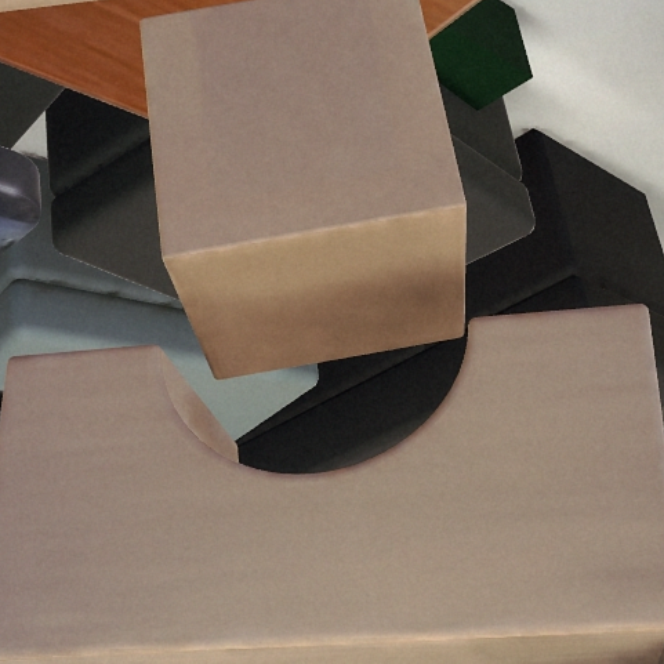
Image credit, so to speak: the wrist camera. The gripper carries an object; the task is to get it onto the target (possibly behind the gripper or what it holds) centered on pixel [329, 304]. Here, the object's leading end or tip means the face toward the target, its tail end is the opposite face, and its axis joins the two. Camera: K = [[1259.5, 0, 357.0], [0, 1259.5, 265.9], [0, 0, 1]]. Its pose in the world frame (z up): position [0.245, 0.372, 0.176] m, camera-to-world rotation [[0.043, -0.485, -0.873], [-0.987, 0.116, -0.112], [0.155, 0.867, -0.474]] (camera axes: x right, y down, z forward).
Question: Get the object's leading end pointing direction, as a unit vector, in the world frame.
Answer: [0.02, -0.15, -0.99]
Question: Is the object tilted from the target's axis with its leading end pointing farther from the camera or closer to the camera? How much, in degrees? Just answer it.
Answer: 1° closer
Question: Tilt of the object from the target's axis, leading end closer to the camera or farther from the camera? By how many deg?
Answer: 1° closer
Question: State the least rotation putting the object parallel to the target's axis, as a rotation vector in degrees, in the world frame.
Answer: [9, 1, 0]
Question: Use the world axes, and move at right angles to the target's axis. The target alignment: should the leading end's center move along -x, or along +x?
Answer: +x
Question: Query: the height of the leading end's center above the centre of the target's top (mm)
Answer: 8
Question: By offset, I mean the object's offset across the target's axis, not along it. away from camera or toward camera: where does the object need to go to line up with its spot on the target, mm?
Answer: toward camera, 3 mm
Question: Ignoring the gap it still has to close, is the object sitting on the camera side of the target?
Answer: No
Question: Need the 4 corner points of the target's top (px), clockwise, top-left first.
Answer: (157, 259), (470, 205), (468, 341), (213, 385)
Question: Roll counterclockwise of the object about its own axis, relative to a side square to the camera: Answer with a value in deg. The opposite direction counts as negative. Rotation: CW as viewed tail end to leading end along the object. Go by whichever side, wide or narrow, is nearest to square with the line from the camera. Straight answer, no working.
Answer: 11
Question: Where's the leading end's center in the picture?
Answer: (343, 386)
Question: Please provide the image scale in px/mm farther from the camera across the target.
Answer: 4.4
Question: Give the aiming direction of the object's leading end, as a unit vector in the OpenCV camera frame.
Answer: [-0.01, -0.89, 0.46]
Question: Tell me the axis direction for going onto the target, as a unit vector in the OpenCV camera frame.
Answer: [-0.16, -0.87, 0.47]
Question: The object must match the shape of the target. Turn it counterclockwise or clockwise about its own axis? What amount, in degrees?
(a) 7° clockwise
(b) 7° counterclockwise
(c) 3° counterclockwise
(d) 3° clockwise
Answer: a
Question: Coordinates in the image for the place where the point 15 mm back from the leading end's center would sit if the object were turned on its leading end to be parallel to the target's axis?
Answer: (366, 527)
